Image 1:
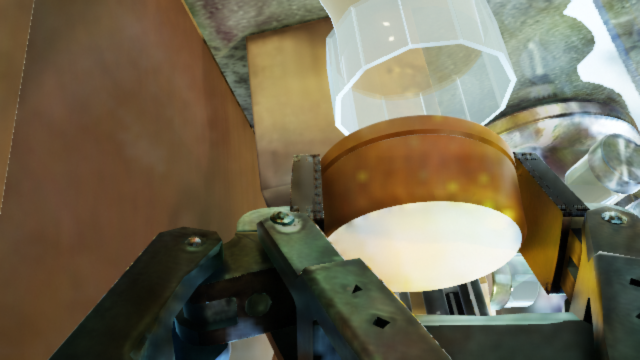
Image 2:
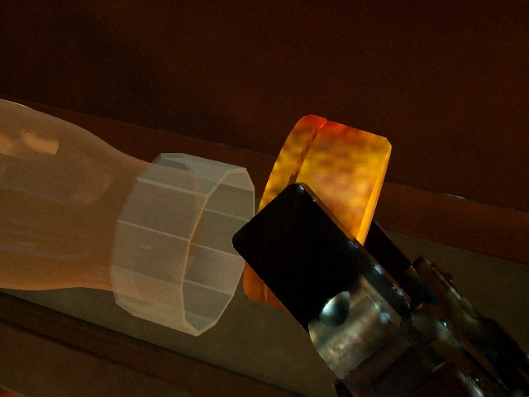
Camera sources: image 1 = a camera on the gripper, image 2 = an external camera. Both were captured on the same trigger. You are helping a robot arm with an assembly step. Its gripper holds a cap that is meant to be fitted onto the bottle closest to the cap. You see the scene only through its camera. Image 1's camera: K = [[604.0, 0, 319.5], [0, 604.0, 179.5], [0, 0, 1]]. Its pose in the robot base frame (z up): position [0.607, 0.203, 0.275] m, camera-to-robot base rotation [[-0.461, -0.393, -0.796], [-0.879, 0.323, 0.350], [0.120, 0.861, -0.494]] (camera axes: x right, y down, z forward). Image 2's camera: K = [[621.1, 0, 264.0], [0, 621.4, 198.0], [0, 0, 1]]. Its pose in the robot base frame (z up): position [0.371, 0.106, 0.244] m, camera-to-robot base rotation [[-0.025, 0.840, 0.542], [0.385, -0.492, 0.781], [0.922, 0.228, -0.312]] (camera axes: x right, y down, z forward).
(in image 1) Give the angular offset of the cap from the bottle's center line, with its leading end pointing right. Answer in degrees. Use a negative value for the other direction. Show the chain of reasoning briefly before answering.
Leading end at [412, 175]
20 mm back along its center line: [419, 239]
If it were straight, that would be at [427, 242]
The difference has a component of 6.2 px left
At about 3.93 px/mm, that's 6.2 / 3.93 = 1.6 mm
Its tail end leans asin(1.6 / 20) = 5° that way, so its leading end points right
Final answer: 5

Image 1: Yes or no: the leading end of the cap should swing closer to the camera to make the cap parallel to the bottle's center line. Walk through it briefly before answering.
If it were straight, the cap would be seen about 62° from end-on
It's seen about 55° from end-on
Its tail end leans 62 - 55 = 7° closer to the camera, so its leading end points farther from the camera
Final answer: yes

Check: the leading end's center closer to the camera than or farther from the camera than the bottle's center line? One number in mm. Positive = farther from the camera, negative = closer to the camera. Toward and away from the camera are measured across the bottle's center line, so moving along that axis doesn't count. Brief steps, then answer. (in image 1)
Image 1: leading end at [412, 175], bottle at [423, 103]
Image 2: leading end at [279, 206], bottle at [222, 250]
Let g be the gap along the axis, d the offset away from image 1's camera, and s the offset to the right in image 1
s ≈ -7.4 mm
In image 1 it looks 18.1 mm out along the axis: 0.82 g + 0.57 d + 0.02 s = 18.1
In image 2 it looks -15.8 mm across the axis (down is positive): -0.88 d + 0.47 s = -15.8
Solving: g = 12.5 mm, d = 14.0 mm
Final answer: 14.0

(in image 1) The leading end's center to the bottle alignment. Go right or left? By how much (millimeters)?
right, 7.4 mm
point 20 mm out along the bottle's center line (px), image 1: [440, 168]
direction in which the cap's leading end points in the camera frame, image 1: [-0.01, -0.82, 0.57]
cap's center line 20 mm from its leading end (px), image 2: [350, 229]
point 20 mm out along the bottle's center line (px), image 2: [290, 269]
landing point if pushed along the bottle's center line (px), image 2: [238, 195]
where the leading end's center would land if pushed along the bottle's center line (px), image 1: [403, 138]
